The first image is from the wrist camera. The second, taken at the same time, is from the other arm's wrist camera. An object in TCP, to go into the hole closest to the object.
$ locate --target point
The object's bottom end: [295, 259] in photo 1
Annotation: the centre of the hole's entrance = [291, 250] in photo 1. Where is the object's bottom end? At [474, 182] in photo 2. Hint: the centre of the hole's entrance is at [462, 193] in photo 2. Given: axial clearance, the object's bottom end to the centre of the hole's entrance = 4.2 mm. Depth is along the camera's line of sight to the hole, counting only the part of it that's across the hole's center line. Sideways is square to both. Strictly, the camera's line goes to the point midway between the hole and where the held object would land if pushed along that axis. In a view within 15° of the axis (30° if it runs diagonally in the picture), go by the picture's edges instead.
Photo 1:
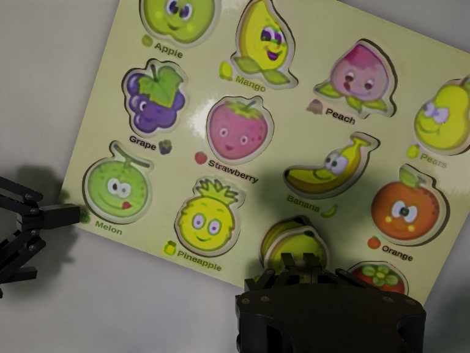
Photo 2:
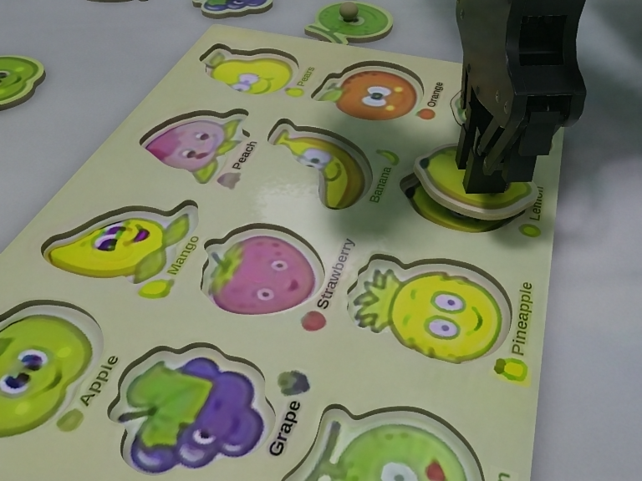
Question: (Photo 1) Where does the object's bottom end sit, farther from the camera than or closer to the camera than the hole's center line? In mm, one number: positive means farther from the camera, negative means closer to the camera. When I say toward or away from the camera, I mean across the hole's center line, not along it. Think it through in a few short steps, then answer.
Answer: Photo 1: leading end at [295, 259], hole at [291, 250]
Photo 2: leading end at [474, 182], hole at [462, 193]
Let g be the gap along the axis, d the offset away from photo 1's camera, and s the offset to the right in photo 1
s ≈ -0.1 mm
In photo 1 it looks 7.4 mm out along the axis: 0.42 g + 0.91 d = 7.4
In photo 2 it looks 6.1 mm out along the axis: 0.76 g + 0.49 d + 0.44 s = 6.1
Solving: g = 4.0 mm, d = 6.3 mm
Answer: +6.3

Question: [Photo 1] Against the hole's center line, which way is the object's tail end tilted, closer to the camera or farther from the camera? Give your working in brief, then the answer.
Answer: If it were straight, the object would be seen about 27° from end-on
It's seen about 31° from end-on
Its tail end leans 31 - 27 = 4° farther from the camera, so its leading end points closer to the camera
Answer: farther

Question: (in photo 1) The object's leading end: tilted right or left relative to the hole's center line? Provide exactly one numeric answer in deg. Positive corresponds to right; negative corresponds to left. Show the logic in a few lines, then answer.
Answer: Leading end at [295, 259]
10 mm back along its center line: [298, 266]
If it were straight, that would be at [299, 265]
The difference has a component of 0.7 px left
At about 1.37 px/mm, that's 0.7 / 1.37 = 0.5 mm
Its tail end leans asin(0.5 / 10) = 3° that way, so its leading end points right
Answer: +3
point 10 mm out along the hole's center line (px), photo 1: [294, 256]
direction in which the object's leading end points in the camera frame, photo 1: [0.02, -0.19, 0.98]
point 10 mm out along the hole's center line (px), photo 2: [466, 177]
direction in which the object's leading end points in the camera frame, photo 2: [-0.08, 0.68, 0.73]
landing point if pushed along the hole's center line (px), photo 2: [472, 189]
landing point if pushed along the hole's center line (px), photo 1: [294, 257]

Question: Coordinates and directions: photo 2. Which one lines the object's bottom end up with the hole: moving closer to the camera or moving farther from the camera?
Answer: closer

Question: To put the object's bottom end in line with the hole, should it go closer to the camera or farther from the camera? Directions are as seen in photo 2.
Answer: closer
